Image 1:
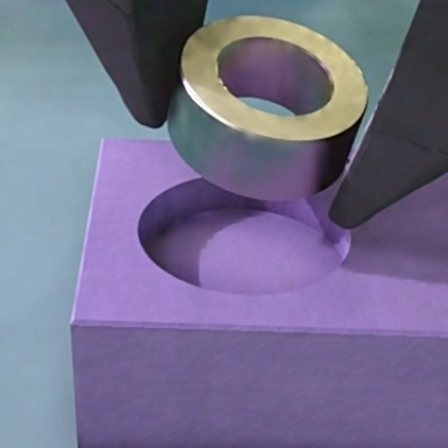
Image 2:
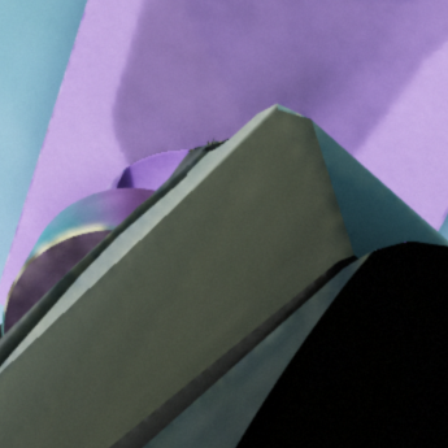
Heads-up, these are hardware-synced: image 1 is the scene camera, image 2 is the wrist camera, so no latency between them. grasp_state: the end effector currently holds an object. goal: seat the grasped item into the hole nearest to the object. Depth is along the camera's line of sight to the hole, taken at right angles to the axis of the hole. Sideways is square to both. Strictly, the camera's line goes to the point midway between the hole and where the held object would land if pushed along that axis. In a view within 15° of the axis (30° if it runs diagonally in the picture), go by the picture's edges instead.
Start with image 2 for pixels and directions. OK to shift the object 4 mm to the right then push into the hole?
No. Tilt the object's rear end 10 degrees to the left and 11 degrees away from the viewer, pivoting on its leading end. Then make that move, and guide it straight in.
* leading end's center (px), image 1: (258, 136)
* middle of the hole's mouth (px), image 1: (244, 230)
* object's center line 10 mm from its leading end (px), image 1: (274, 77)
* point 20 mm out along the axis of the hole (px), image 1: (252, 101)
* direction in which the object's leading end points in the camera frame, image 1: [-0.22, 0.62, 0.76]
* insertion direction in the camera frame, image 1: [-0.06, 0.77, 0.63]
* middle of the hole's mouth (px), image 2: (203, 264)
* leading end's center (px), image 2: (138, 293)
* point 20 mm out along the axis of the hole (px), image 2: (142, 359)
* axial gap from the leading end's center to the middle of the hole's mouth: 13 mm
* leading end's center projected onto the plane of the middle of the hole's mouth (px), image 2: (177, 240)
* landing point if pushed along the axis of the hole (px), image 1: (253, 214)
